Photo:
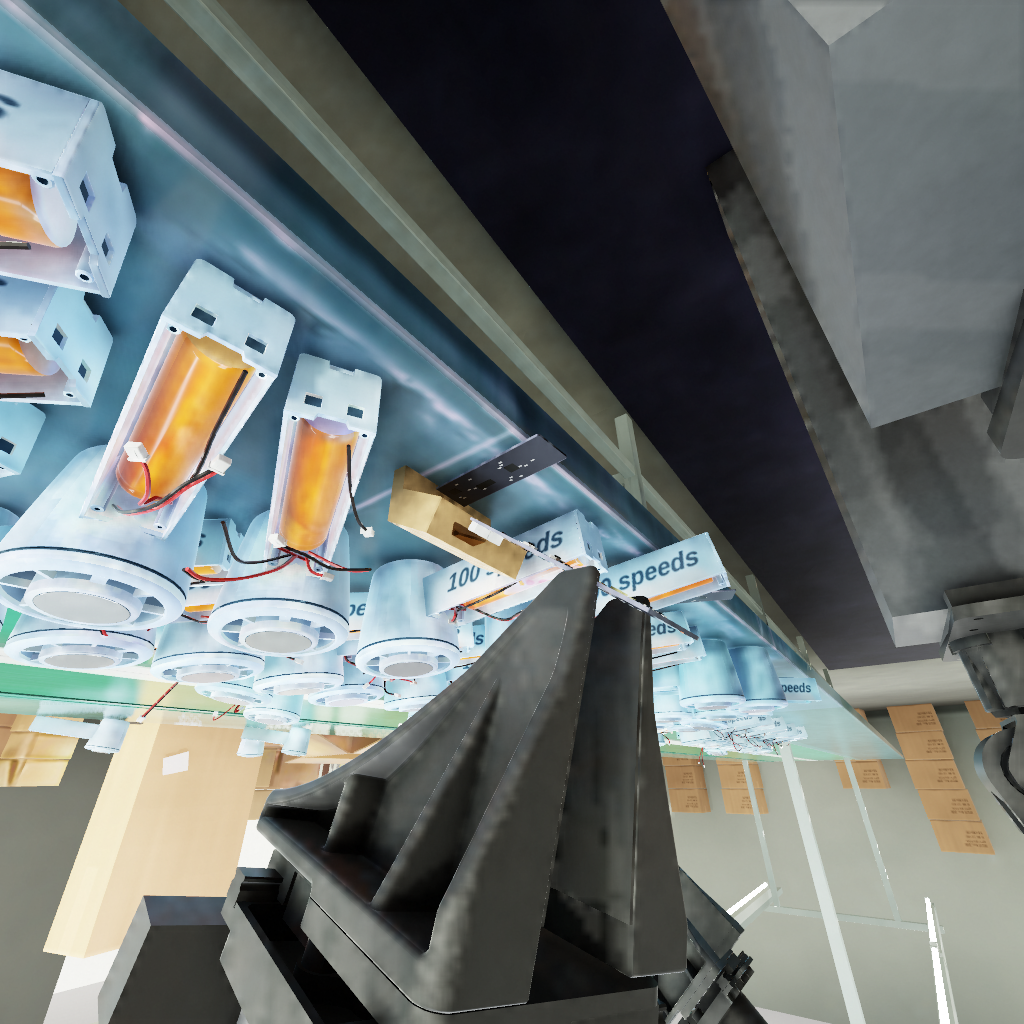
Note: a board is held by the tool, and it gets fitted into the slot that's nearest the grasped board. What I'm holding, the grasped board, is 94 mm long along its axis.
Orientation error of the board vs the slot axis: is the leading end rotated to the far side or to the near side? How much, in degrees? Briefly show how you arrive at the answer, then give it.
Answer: If it were straight, the board would be seen about 46° from end-on
It's seen about 30° from end-on
Its tail end leans 46 - 30 = 16° to the near side, so its leading end points to the far side
Answer: far side, 16°
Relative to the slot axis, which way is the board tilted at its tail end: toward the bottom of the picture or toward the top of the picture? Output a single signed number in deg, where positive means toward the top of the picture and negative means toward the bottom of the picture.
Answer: -7
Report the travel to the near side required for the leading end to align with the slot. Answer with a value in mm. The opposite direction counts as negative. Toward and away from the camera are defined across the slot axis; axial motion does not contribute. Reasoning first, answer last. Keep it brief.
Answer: Leading end at x=486, y=532, slot at x=468, y=536
Gap along the axis ≈ 11.3 mm
Pushed straight in, it lands at x=467, y=527
Its miss has a component of 3.5 px to the near side
Scale that way ≈ 1.78 px/mm
Offset = 3.5 / 1.78 = 2.0 mm
Answer: -2.0
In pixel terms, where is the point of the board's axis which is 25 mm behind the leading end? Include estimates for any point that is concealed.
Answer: x=518, y=549
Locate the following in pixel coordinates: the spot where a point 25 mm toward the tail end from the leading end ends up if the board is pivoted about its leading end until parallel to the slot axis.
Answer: x=535, y=545
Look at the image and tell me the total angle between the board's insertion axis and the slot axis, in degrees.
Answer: 18°
